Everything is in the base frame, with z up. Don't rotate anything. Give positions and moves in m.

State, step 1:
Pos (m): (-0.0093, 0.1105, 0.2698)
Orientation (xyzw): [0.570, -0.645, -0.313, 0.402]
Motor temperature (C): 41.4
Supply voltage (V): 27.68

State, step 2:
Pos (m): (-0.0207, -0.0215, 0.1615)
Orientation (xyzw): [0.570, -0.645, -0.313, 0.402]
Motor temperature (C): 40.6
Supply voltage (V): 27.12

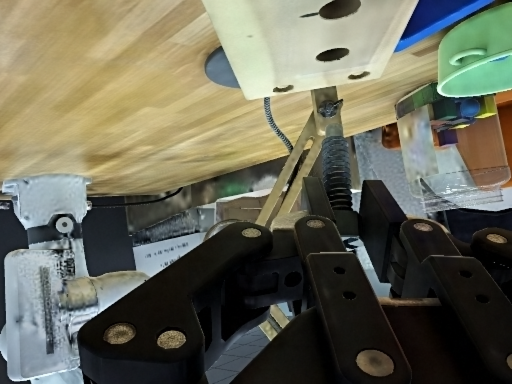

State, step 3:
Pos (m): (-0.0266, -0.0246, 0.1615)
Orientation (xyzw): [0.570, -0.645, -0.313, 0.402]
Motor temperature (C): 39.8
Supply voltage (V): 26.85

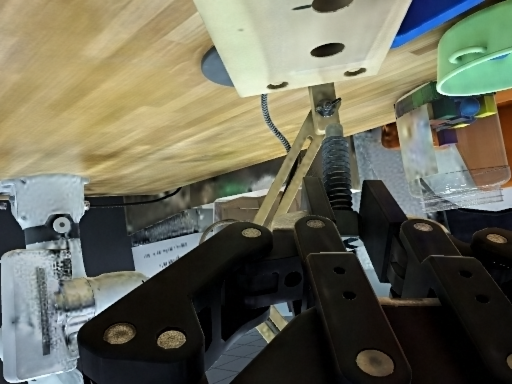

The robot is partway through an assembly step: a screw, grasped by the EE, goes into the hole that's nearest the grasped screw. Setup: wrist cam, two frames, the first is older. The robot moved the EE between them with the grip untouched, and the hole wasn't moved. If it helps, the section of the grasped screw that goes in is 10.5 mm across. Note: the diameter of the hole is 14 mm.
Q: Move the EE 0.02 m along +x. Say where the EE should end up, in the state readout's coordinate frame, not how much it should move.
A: (-0.0066, -0.0246, 0.1615)
